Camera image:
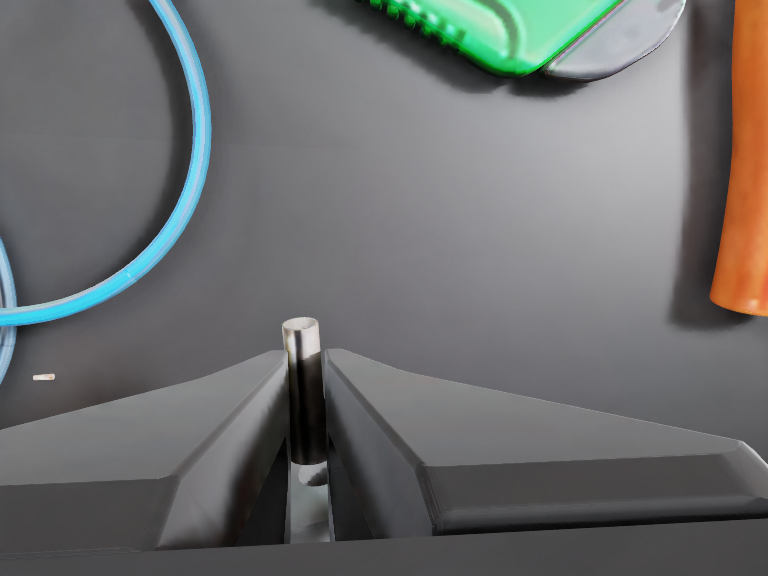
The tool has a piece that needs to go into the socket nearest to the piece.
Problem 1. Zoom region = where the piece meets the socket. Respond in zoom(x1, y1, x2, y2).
zoom(140, 266, 450, 576)
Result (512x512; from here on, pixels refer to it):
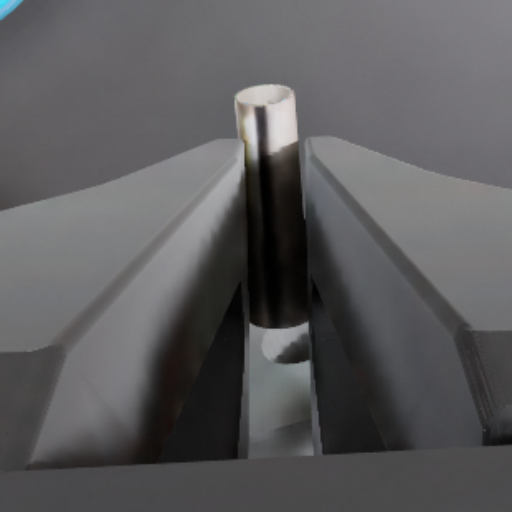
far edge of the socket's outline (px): (295, 308)
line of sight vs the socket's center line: 56 deg
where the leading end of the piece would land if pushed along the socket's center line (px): (309, 373)
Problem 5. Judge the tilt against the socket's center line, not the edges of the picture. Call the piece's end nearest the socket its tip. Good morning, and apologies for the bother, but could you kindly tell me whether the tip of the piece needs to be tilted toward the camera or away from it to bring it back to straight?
Away
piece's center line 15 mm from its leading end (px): (269, 156)
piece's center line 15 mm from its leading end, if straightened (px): (224, 171)
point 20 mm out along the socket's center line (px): (234, 162)
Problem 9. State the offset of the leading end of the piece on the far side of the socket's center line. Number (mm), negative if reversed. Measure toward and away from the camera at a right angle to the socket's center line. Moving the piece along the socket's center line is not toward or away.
-6.3
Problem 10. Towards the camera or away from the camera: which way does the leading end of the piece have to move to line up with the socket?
away
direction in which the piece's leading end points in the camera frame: [0.04, 0.95, 0.32]
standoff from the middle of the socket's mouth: 7.7 mm
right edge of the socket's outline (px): (347, 312)
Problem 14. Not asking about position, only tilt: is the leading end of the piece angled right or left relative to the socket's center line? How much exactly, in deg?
16 deg left
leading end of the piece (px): (282, 308)
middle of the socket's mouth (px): (305, 332)
